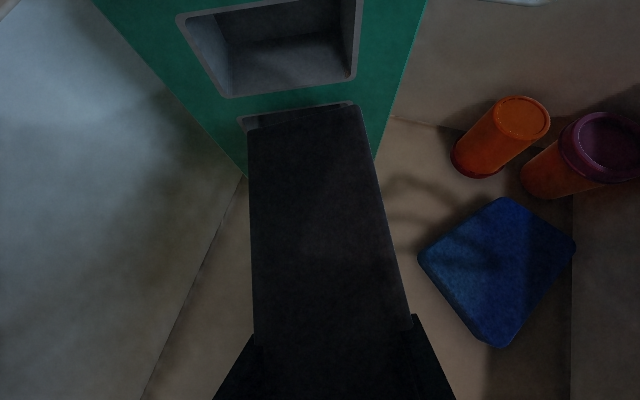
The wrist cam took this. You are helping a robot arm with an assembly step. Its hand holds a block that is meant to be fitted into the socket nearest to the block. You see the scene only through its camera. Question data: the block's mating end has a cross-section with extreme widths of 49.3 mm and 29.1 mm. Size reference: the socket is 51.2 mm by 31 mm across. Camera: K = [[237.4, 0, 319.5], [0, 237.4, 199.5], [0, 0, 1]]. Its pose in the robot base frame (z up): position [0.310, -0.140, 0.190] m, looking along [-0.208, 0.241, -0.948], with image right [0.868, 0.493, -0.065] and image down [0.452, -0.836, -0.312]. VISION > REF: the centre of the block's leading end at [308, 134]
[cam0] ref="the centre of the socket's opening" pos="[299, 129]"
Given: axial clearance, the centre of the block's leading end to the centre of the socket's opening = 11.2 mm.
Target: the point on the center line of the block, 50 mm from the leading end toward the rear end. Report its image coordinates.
[323, 240]
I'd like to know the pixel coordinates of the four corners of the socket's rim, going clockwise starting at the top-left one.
[240, 117], [348, 102], [345, 139], [260, 151]
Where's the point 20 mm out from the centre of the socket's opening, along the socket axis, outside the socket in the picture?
[302, 163]
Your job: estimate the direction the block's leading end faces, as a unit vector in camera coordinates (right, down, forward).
[-0.13, -0.94, 0.33]
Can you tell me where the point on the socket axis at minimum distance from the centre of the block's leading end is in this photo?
[301, 148]
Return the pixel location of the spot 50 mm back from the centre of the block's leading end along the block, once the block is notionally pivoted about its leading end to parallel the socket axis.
[321, 240]
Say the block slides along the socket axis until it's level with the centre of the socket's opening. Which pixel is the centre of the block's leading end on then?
[306, 114]
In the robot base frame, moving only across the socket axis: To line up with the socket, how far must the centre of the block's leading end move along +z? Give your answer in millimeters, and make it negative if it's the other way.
-11
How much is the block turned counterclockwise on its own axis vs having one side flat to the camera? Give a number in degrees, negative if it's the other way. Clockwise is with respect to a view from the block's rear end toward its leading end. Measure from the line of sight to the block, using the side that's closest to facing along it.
10
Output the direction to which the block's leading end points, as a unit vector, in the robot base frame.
[-0.61, 0.80, -0.01]
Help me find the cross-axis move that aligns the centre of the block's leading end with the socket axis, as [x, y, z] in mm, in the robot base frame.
[-4.1, -3.1, -11.4]
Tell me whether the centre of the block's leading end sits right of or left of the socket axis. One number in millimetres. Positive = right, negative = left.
4
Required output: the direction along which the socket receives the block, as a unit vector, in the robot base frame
[-0.60, 0.80, 0.00]
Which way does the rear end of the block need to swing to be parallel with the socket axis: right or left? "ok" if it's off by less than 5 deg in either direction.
ok
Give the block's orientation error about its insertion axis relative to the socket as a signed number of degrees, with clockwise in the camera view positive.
-8°
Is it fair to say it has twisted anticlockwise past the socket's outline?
Yes
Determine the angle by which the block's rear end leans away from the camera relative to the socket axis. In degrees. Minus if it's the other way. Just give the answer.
-1
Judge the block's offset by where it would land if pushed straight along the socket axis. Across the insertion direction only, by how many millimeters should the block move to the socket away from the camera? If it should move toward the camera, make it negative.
+12 mm
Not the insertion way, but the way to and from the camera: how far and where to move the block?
12 mm farther from the camera
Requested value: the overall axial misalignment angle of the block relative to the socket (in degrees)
1 deg
